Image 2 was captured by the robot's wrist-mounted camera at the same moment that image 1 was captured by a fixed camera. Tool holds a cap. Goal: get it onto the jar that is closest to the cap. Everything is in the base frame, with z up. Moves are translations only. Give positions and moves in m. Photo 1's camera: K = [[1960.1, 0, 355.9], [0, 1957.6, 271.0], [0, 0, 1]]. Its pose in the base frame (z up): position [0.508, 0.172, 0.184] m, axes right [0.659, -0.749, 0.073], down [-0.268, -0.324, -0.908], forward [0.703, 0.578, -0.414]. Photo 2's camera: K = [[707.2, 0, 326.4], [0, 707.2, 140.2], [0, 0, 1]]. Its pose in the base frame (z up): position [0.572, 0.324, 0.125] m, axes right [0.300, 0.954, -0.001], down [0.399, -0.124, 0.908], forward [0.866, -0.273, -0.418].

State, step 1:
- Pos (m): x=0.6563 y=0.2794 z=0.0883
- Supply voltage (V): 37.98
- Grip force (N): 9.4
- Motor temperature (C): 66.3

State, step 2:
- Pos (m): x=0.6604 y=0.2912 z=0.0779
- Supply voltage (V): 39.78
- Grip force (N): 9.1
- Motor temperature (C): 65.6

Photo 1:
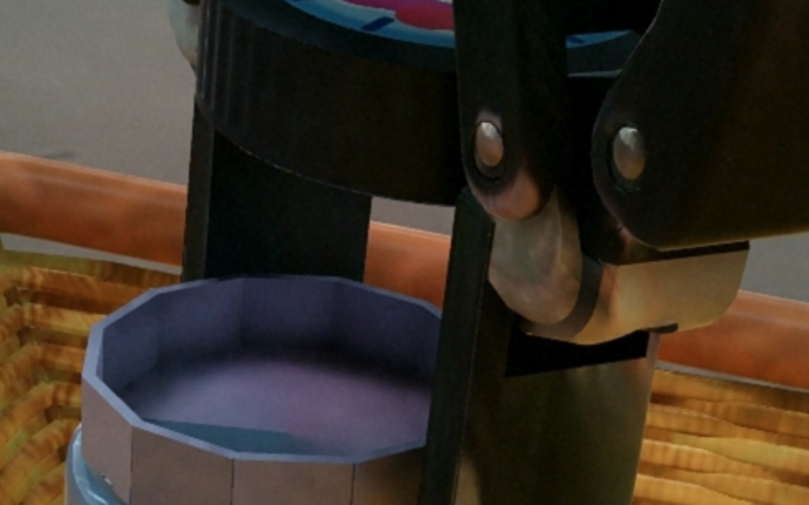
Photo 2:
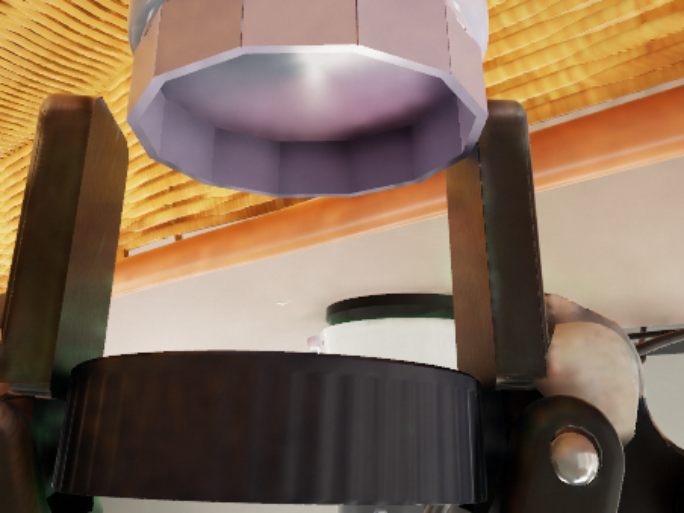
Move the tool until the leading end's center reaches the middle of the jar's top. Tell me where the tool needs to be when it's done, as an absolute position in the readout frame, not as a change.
x=0.6481 y=0.2991 z=0.0497

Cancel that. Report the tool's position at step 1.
x=0.6563 y=0.2794 z=0.0883

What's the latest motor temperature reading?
65.6 C

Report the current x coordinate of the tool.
0.6604
